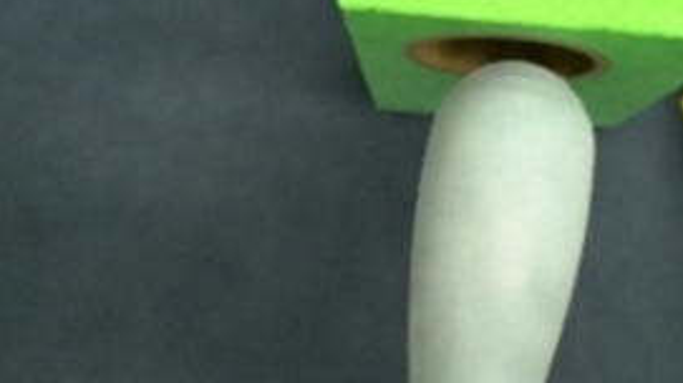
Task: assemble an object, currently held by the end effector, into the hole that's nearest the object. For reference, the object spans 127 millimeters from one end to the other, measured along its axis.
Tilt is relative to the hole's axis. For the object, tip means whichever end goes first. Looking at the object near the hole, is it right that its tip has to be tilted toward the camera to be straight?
Yes
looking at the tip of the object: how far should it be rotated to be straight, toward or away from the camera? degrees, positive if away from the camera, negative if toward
-8°
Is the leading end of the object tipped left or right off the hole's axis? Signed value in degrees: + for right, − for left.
6
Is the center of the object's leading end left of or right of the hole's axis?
right
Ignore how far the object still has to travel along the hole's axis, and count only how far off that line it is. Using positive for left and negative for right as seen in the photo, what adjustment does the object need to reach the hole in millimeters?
+3.5 mm
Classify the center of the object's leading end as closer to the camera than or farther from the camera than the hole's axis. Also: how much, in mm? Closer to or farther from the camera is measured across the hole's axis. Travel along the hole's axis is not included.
Can't tell exactly from this view: probably between 1.0 mm closer and 9.0 mm farther. I'd look again from closer, or from another side.
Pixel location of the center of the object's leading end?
[524, 65]
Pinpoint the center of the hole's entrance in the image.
[507, 60]
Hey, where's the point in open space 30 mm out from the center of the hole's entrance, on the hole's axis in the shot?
[497, 217]
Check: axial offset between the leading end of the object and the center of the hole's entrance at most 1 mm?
yes
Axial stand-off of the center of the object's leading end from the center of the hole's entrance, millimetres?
0.7 mm
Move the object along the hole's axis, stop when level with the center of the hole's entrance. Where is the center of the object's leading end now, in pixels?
[524, 62]
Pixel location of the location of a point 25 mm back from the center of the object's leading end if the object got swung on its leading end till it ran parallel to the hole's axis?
[517, 194]
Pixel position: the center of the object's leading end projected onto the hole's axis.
[507, 64]
